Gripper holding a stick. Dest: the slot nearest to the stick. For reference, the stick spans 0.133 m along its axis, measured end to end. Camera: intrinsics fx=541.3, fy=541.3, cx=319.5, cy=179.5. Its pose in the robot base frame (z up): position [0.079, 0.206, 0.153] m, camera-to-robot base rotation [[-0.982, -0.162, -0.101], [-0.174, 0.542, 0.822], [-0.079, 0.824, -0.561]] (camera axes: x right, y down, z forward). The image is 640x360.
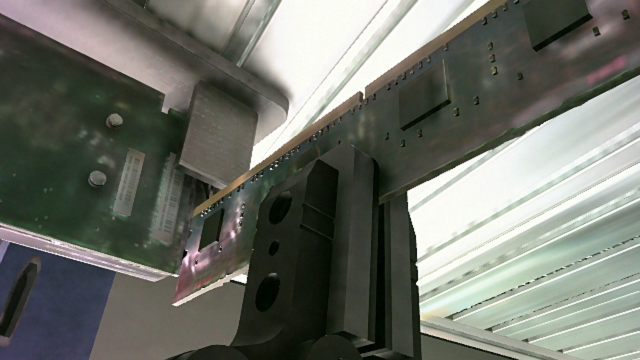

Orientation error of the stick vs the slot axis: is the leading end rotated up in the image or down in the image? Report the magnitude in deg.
down, 1°
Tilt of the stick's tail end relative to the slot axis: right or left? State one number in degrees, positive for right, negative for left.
1
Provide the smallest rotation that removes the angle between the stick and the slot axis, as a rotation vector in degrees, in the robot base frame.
[-1, 1, 1]
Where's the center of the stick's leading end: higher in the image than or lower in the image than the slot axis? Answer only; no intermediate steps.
lower
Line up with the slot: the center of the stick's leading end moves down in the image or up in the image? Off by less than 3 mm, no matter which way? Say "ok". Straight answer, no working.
up
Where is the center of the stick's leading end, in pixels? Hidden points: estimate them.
(185,254)
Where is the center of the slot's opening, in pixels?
(18,298)
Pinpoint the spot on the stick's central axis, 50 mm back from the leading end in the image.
(294,188)
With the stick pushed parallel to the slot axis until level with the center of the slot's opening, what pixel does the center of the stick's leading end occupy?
(39,343)
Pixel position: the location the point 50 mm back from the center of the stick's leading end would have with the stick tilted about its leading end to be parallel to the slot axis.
(292,190)
